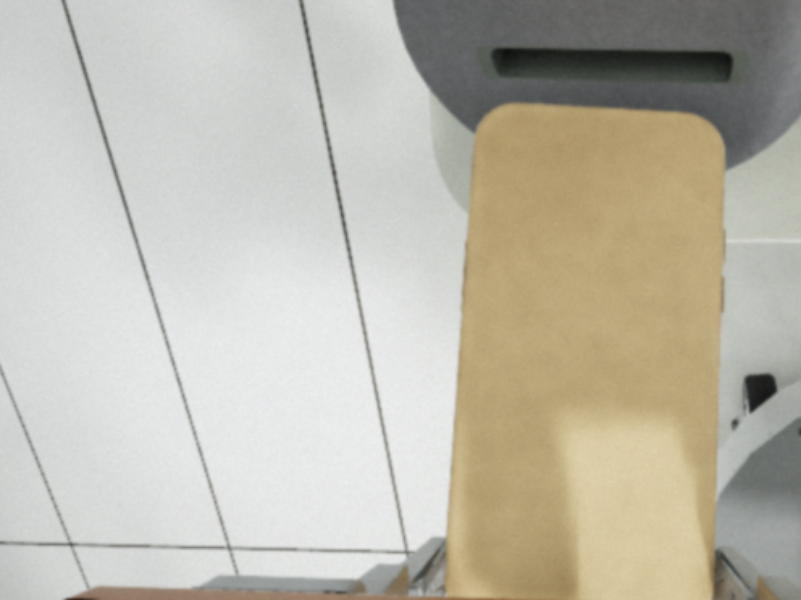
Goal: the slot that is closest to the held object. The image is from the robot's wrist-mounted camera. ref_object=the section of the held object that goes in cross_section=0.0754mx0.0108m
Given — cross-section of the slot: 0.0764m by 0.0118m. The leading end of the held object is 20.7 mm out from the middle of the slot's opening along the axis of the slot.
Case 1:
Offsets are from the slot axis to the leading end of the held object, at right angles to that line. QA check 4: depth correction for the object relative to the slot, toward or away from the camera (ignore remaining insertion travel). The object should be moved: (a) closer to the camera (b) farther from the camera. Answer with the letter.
b
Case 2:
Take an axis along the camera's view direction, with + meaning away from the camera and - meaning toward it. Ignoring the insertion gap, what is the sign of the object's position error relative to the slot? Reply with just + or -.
-
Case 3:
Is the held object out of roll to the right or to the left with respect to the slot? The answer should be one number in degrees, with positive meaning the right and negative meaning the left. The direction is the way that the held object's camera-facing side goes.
8
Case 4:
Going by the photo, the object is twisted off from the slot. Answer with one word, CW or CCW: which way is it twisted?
CW
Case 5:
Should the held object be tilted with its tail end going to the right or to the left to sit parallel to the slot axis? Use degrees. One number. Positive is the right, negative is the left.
-5
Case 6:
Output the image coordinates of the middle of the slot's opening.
(609, 65)
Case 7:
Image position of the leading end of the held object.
(601, 114)
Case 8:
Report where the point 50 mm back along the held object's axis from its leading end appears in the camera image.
(593, 273)
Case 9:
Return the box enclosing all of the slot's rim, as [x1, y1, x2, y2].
[488, 47, 734, 82]
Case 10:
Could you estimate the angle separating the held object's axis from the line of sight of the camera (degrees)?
55°
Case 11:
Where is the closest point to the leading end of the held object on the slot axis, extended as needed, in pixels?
(601, 124)
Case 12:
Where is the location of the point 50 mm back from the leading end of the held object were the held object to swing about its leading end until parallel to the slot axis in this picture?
(580, 268)
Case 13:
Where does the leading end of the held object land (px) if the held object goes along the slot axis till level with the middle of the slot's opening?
(609, 54)
